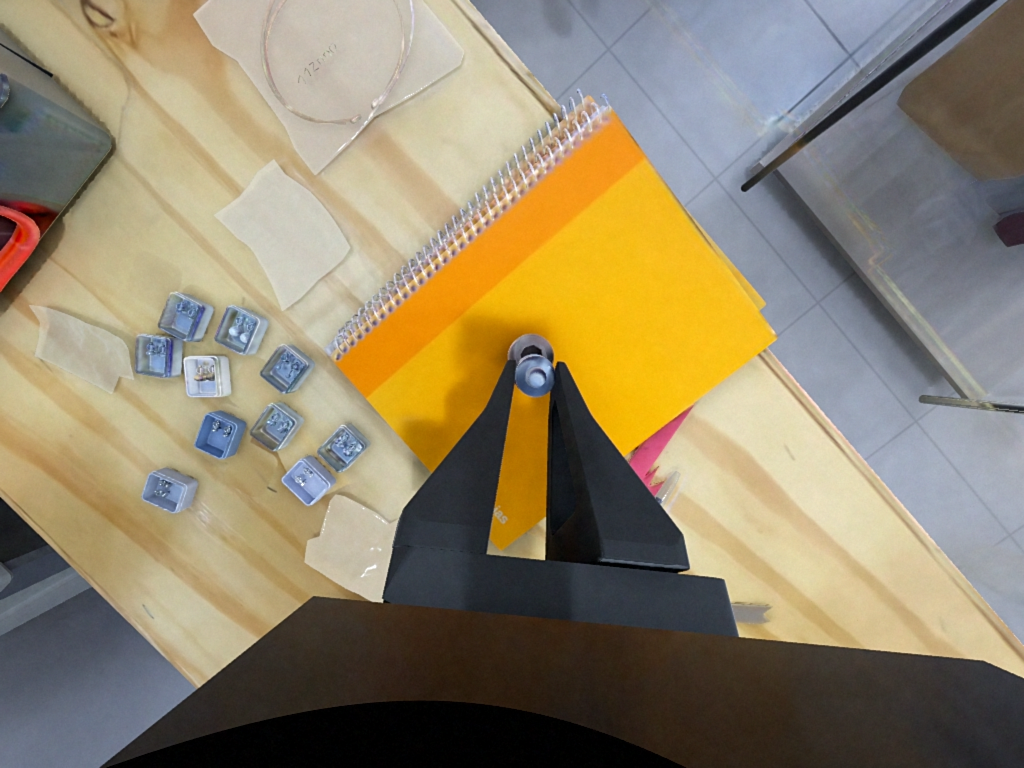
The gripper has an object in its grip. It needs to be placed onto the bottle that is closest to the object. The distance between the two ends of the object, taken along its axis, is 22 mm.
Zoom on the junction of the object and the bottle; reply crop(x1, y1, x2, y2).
crop(500, 320, 610, 430)
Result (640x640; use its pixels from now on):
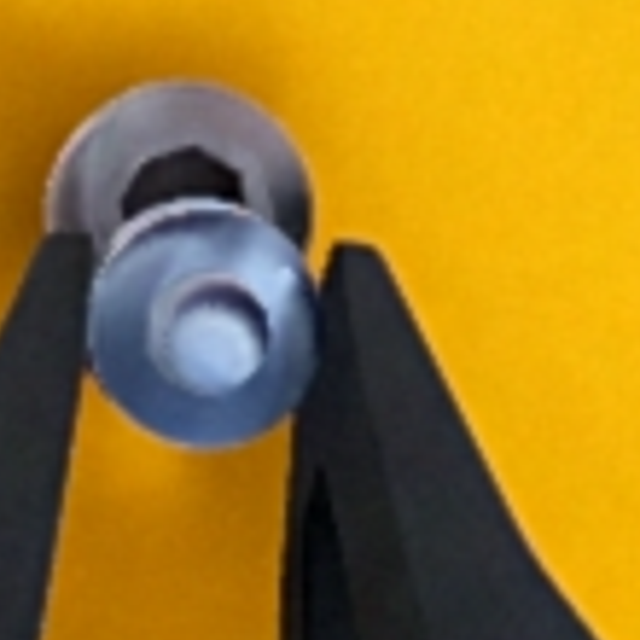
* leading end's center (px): (198, 320)
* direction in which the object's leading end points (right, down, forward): [0.01, -0.08, 1.00]
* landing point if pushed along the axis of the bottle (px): (197, 318)

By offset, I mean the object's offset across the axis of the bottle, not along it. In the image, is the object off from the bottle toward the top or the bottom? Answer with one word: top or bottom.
bottom

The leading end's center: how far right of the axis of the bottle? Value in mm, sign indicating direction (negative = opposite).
+0.9

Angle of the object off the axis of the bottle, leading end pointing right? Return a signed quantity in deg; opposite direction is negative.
-2.0

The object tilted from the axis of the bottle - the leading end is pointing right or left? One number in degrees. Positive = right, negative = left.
-2.0

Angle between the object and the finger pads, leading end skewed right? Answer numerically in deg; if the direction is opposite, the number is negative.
+1.2
